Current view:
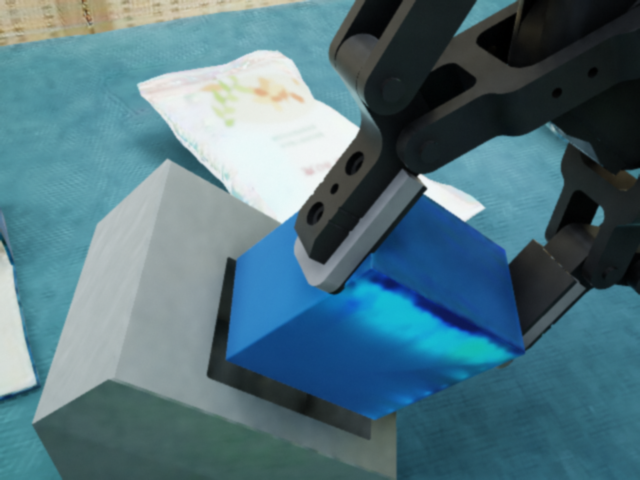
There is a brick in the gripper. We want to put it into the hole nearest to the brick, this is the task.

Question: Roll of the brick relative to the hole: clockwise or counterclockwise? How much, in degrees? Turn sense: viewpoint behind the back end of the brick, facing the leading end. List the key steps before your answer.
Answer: Across its leading end, its midline runs from (305, 393) to (308, 294)
Matched to the hole, that would run from (305, 393) to (308, 294)
So it's rolled about 0°
Final answer: 0°
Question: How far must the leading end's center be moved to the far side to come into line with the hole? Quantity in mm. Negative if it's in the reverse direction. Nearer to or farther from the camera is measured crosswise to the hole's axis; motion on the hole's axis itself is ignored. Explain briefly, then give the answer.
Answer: Leading end at (307, 341), hole at (300, 350)
Gap along the axis ≈ 2.8 mm
Pushed straight in, it lands at (301, 343)
Its miss has a component of 3.7 px to the far side
Scale that way ≈ 2.09 px/mm
Offset = 3.7 / 2.09 = 1.8 mm
Final answer: -1.8
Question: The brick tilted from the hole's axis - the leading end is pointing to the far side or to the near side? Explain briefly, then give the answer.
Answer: If it were straight, the brick would be seen about 46° from end-on
It's seen about 48° from end-on
Its back end leans 48 - 46 = 2° to the far side, so its leading end points to the near side
Final answer: near side
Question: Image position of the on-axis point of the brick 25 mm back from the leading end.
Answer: (358, 311)
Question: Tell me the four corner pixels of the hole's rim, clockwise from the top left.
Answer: (227, 256), (373, 330), (371, 441), (206, 377)
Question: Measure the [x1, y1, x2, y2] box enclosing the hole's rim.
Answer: [206, 256, 373, 441]
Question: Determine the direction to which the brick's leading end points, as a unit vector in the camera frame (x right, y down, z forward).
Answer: [-0.66, 0.46, 0.59]
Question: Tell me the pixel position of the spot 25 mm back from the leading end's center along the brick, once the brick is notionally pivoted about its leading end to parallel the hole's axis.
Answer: (358, 316)
